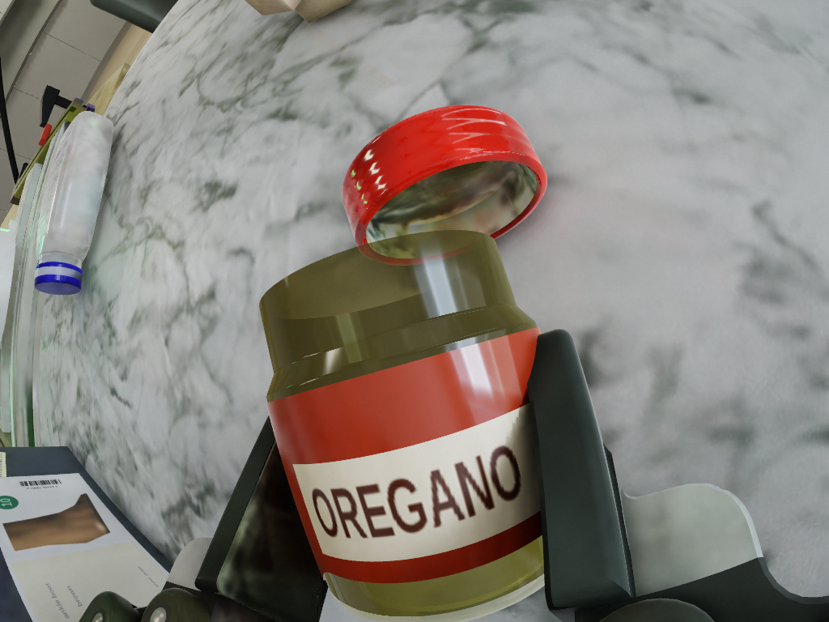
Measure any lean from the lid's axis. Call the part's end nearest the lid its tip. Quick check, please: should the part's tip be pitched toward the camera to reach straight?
No
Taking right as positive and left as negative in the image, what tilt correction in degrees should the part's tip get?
-2°
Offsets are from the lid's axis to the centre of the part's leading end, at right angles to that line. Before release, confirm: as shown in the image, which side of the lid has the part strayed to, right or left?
Left
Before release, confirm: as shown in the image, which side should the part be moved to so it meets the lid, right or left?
Right
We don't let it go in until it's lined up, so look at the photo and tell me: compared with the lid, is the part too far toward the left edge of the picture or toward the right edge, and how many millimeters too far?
Toward the left edge, 17.3 mm
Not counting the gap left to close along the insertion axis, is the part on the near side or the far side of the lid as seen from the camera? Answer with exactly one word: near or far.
near
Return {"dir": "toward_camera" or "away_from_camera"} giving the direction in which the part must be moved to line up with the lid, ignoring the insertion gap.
{"dir": "away_from_camera"}
